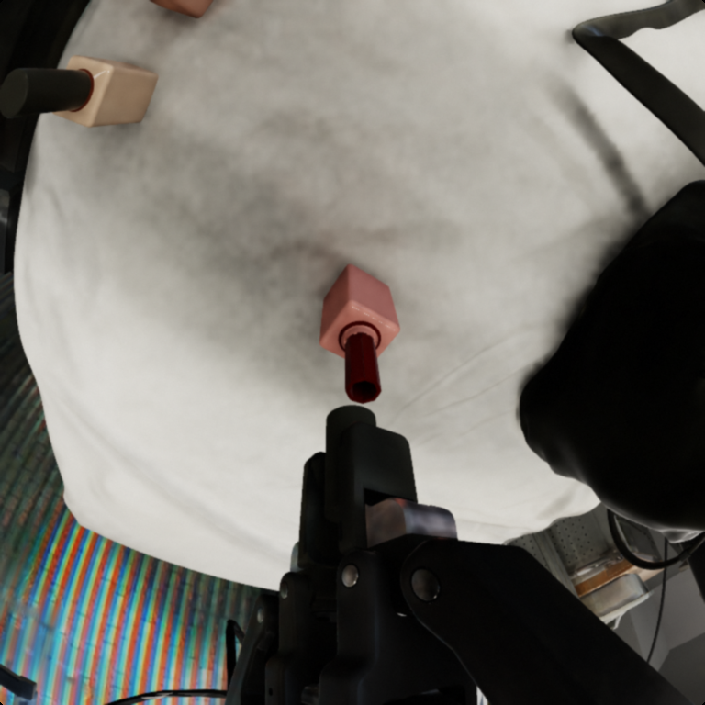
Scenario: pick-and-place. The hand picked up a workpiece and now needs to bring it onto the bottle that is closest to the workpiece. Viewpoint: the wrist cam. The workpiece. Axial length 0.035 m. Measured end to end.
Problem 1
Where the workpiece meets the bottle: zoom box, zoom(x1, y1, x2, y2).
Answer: zoom(310, 360, 410, 460)
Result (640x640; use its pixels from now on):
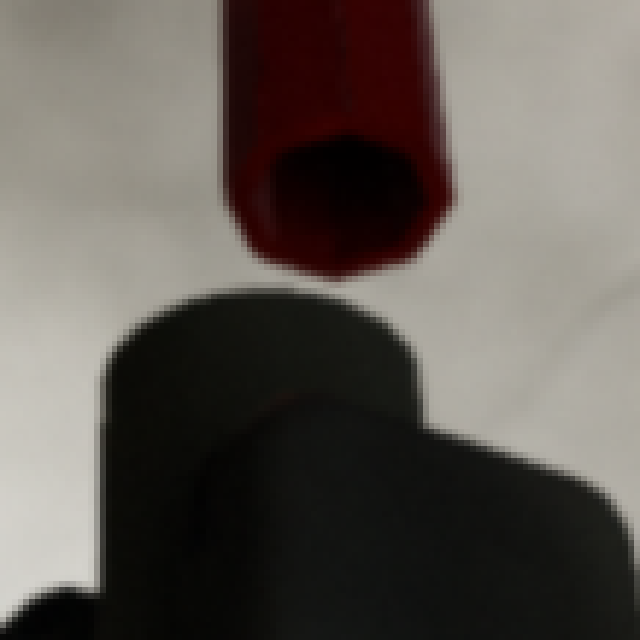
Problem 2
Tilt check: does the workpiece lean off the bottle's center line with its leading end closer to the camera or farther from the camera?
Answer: closer
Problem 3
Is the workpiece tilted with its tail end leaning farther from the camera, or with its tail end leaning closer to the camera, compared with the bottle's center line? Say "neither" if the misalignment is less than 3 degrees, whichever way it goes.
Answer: farther
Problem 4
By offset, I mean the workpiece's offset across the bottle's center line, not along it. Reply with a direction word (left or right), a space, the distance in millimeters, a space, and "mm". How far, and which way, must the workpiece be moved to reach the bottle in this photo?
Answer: right 4.8 mm
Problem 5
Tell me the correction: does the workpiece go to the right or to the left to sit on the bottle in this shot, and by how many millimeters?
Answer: To the right, 4.8 millimeters
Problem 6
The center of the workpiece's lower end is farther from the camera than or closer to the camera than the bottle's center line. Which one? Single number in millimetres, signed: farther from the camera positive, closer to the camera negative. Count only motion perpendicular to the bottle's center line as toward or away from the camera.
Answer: 4.0
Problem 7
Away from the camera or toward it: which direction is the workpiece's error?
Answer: Away from the camera.
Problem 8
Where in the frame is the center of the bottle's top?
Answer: (340, 199)
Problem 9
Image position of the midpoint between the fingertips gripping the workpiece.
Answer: (278, 584)
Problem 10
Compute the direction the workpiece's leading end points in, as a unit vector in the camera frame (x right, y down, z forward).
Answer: [-0.03, -0.66, 0.75]
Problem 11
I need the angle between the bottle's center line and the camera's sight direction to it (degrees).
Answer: 43 degrees
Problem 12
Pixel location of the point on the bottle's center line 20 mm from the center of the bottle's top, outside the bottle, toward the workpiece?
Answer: (360, 478)
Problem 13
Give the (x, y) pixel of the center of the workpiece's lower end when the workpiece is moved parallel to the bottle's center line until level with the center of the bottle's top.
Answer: (256, 255)
